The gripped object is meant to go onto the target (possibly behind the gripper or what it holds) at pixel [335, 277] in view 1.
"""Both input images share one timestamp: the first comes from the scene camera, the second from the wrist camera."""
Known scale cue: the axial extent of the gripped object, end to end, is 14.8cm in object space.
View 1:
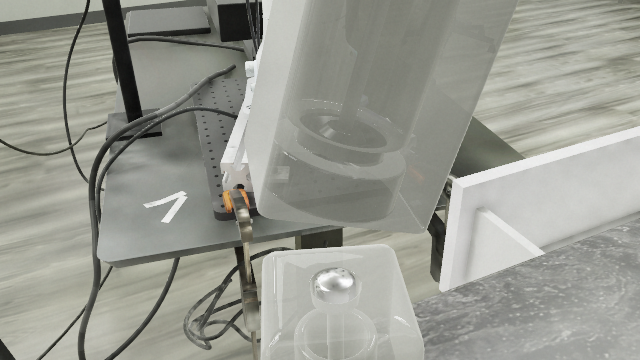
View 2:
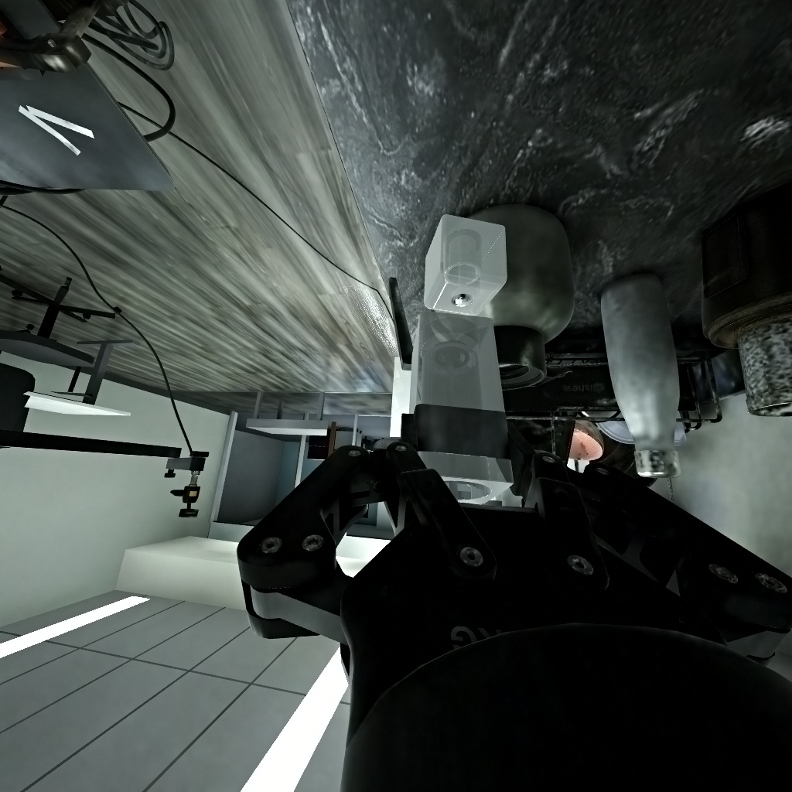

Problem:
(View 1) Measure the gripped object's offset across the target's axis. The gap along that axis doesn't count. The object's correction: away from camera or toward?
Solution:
Toward the camera.
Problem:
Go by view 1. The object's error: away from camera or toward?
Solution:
Away from the camera.
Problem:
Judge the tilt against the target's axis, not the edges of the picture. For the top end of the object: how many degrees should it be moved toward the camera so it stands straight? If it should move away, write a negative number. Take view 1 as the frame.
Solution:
+5°
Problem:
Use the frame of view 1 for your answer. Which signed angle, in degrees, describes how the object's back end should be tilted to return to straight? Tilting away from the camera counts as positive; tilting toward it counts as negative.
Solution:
-5°
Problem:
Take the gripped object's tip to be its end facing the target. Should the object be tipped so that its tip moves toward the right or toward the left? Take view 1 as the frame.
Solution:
Its tip should move toward the right.
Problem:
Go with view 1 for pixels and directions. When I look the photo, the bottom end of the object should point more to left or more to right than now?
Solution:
right
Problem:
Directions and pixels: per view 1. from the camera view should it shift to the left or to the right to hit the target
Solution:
to the right
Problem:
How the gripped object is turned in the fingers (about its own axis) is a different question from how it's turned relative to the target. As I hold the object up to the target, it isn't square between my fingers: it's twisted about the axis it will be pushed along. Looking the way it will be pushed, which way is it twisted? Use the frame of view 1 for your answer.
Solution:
Clockwise
